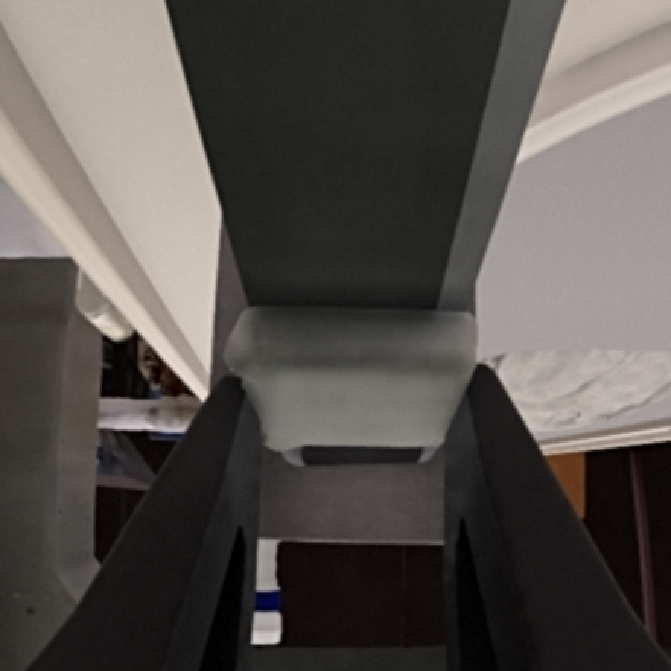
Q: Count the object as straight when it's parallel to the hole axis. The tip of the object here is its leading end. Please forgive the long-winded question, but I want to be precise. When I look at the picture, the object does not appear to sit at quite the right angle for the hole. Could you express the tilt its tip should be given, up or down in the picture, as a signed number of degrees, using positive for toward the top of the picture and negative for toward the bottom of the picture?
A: +12°

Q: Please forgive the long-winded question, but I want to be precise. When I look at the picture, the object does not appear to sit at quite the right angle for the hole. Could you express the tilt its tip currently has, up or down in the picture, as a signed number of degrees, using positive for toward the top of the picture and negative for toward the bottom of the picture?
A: -12°
